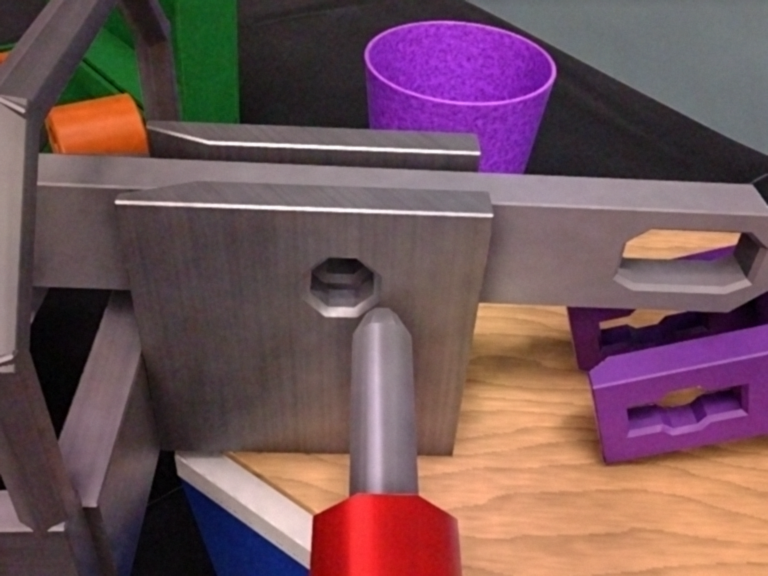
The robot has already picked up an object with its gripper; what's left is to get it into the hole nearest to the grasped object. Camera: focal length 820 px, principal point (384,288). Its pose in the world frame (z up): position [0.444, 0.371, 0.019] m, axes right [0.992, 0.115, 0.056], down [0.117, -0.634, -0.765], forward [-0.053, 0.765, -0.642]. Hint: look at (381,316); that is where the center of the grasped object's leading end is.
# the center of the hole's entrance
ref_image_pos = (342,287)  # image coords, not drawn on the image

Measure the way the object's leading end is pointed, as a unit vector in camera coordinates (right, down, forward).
[-0.01, -0.70, 0.71]

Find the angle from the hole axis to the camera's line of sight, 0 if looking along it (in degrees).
40.4 deg

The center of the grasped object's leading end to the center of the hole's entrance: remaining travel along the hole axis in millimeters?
3 mm

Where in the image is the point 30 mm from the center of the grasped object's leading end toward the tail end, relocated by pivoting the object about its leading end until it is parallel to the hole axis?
(383,493)

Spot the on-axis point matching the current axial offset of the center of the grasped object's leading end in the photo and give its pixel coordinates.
(341,300)

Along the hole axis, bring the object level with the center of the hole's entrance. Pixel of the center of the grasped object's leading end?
(381,303)

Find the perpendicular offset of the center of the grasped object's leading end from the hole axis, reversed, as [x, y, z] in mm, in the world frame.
[-5.6, -0.7, 2.8]

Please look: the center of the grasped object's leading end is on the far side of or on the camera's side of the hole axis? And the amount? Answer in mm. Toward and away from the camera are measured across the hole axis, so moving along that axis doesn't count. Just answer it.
far side, 3 mm

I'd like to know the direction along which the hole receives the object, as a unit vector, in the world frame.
[-0.13, 0.99, 0.01]

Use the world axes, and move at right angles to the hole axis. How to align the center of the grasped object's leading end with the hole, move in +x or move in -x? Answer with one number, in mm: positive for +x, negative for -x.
-6

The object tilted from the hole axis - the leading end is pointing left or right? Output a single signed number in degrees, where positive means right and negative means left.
-0.1

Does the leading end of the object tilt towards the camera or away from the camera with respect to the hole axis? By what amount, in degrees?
towards, 4.1 deg

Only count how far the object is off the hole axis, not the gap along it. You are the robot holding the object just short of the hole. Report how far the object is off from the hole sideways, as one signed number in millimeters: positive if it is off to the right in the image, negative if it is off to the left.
+6 mm

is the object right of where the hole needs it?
yes
